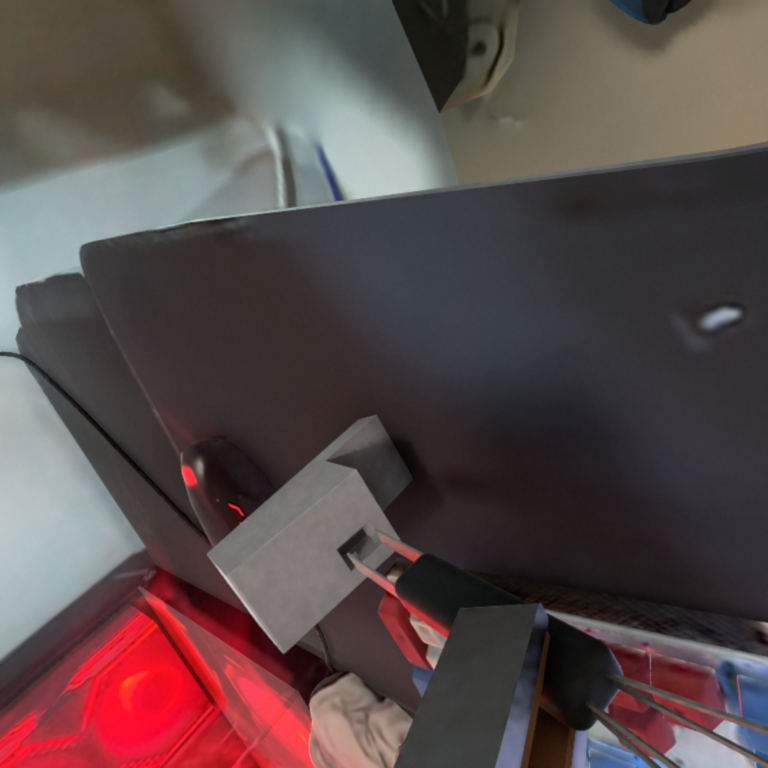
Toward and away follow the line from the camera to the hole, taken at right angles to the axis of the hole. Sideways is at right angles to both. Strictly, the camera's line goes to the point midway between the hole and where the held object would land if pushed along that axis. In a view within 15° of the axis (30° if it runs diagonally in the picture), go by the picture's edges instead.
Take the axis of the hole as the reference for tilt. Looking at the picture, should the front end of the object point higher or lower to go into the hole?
lower
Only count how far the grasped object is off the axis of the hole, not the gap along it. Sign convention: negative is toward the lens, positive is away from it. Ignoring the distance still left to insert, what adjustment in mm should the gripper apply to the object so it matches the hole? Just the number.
7.2
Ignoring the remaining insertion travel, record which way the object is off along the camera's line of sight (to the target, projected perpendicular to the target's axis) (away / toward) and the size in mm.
Toward, 7.2 mm
